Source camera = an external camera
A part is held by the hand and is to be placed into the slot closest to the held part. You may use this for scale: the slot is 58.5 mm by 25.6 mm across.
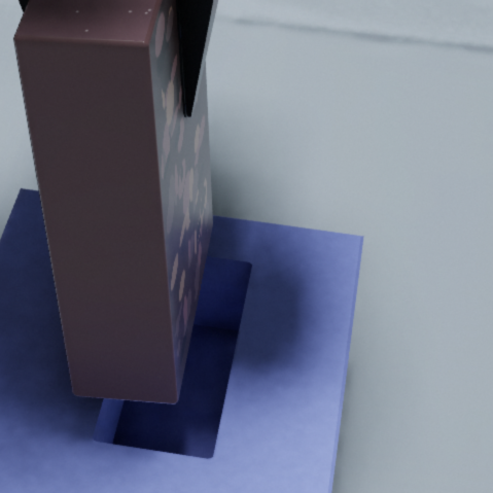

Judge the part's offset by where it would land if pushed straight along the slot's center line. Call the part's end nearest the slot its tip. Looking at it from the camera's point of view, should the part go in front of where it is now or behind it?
front
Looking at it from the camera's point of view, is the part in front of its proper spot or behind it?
behind
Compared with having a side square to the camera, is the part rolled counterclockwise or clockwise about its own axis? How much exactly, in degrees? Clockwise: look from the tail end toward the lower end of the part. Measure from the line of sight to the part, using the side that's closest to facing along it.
14° clockwise
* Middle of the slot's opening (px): (177, 346)
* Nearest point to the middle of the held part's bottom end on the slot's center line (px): (177, 318)
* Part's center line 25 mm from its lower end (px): (138, 221)
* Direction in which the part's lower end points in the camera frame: [0.03, 0.70, 0.72]
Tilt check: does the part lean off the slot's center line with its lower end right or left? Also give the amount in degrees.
4° right
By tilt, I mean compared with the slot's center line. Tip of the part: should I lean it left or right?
Left.
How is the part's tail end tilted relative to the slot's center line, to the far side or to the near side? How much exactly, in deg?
1° to the far side
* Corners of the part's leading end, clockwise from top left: (120, 218), (213, 224), (177, 406), (72, 397)
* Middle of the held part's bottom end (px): (147, 305)
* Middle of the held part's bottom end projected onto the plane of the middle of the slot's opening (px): (147, 333)
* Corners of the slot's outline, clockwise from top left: (146, 247), (252, 262), (212, 459), (91, 440)
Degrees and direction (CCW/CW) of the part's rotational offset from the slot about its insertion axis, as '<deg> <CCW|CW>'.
2 CCW
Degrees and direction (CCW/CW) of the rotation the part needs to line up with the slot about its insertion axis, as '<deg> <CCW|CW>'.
2 CW
